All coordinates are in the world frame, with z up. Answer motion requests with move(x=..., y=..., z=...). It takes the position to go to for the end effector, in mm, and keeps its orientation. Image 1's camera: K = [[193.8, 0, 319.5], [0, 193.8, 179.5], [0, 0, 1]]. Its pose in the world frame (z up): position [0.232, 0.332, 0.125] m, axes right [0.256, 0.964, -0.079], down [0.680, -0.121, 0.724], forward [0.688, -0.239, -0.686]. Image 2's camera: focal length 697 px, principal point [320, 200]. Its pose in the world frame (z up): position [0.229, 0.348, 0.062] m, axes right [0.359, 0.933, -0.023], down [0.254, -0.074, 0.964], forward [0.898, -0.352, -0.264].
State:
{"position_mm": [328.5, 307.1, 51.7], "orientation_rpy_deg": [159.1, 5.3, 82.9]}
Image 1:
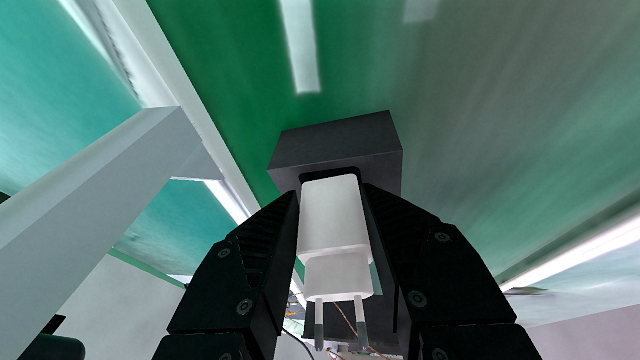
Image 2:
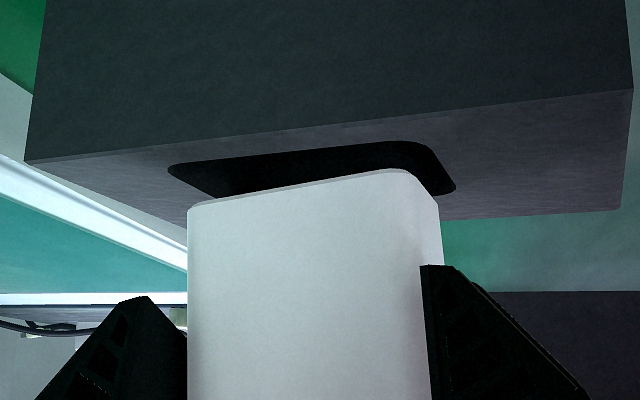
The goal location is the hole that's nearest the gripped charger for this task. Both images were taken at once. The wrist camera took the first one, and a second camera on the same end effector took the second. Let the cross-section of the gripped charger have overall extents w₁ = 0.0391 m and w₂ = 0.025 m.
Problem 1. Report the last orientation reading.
[159.1, 5.3, 82.9]
